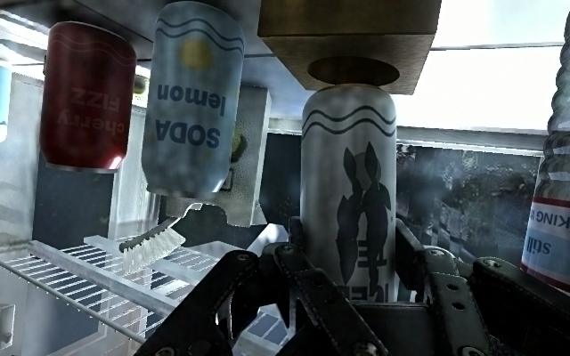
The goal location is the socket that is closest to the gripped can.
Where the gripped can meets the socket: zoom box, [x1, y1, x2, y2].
[170, 6, 520, 356]
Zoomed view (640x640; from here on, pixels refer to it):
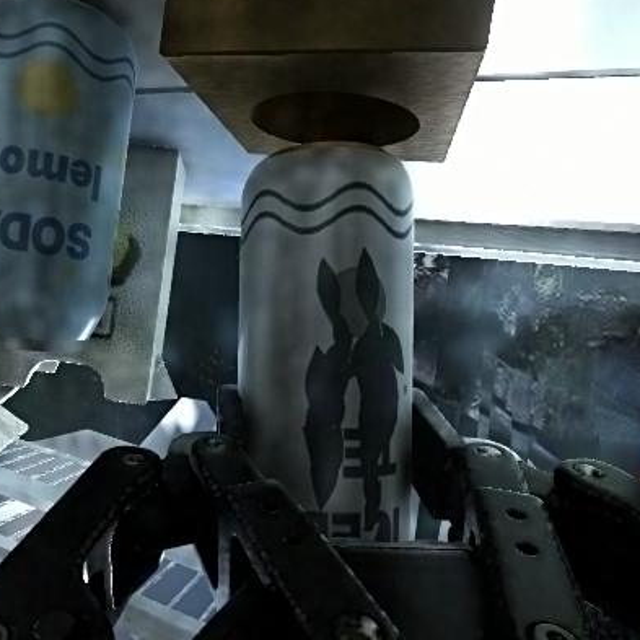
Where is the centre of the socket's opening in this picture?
[331, 124]
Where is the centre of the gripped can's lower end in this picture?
[325, 163]
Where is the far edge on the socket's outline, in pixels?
[328, 148]
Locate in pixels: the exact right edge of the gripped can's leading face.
[395, 160]
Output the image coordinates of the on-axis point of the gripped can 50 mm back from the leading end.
[322, 326]
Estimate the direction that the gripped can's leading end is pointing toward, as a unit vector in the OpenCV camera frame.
[0.02, -1.00, 0.03]
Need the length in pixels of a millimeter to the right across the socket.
3.3
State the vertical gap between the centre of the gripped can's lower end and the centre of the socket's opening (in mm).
13.2 mm
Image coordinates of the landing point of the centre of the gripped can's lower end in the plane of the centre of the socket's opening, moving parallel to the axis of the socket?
[331, 119]
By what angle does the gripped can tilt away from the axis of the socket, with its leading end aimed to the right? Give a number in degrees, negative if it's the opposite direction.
-7.2
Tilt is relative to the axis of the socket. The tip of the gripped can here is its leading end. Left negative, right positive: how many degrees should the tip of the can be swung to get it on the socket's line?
7.2°
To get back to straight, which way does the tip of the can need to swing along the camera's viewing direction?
Toward the camera
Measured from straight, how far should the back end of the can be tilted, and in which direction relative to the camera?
3.5°, away from the camera
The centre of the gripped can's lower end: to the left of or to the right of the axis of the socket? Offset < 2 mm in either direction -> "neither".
neither
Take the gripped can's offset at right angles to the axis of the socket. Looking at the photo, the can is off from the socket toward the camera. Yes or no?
Yes
